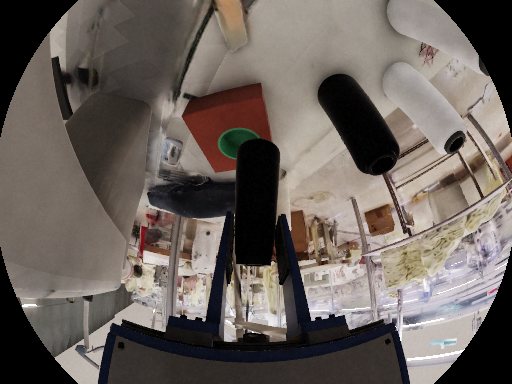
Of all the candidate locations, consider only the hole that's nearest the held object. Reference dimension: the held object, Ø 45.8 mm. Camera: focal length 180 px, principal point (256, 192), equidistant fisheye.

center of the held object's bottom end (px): (258, 151)
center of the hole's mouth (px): (240, 145)
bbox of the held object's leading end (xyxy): [238, 137, 279, 163]
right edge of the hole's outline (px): (260, 145)
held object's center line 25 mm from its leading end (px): (257, 171)
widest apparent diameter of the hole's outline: 40 px
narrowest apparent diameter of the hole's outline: 29 px
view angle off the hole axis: 43.6°
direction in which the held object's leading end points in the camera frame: [0.04, -0.89, 0.45]
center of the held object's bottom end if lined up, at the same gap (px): (239, 158)
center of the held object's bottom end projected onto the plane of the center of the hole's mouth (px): (258, 138)
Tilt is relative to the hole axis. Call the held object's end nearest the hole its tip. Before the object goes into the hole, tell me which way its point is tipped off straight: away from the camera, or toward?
Toward
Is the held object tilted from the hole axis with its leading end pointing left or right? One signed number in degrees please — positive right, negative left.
3.5
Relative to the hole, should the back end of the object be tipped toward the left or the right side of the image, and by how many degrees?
Toward the right side, 3.5 degrees
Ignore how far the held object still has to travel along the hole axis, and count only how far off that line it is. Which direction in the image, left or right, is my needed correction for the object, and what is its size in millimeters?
Left, 20.7 mm
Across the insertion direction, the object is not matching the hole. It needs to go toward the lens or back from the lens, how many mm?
Back from the lens, 10.4 mm.
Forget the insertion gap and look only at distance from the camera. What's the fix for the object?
Move it away from the camera.
